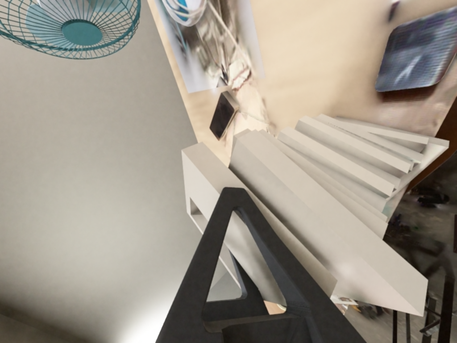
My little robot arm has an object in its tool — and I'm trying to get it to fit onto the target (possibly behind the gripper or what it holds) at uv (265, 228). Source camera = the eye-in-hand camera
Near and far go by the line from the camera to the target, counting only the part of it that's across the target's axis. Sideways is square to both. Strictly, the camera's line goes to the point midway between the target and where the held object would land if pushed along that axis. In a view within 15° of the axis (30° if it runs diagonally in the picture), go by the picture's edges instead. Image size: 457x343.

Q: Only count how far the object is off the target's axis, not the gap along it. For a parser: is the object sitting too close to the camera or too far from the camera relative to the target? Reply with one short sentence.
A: It is too far from the camera.
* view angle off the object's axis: 68.7°
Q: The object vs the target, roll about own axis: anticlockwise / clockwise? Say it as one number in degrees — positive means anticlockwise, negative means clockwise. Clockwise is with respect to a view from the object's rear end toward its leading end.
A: 3.8
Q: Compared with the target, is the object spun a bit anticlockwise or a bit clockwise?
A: anticlockwise
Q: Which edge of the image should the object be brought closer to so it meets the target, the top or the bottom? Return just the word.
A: bottom
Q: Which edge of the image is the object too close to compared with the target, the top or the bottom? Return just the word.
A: top
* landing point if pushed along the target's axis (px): x=245, y=214
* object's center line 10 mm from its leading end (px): x=226, y=230
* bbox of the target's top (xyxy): [217, 138, 424, 318]
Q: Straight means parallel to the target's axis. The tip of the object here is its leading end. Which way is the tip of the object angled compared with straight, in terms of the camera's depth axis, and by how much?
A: Away from the camera, 4.4°
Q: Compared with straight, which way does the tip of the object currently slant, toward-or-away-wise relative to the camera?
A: Away from the camera
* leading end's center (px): x=234, y=224
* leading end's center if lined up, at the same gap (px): x=254, y=240
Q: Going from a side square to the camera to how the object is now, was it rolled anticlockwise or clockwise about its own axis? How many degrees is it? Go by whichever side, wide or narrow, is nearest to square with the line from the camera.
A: 5.2° anticlockwise
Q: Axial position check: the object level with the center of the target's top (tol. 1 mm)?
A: no
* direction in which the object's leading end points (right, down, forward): [0.74, -0.43, 0.52]
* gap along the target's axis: 15.1 mm
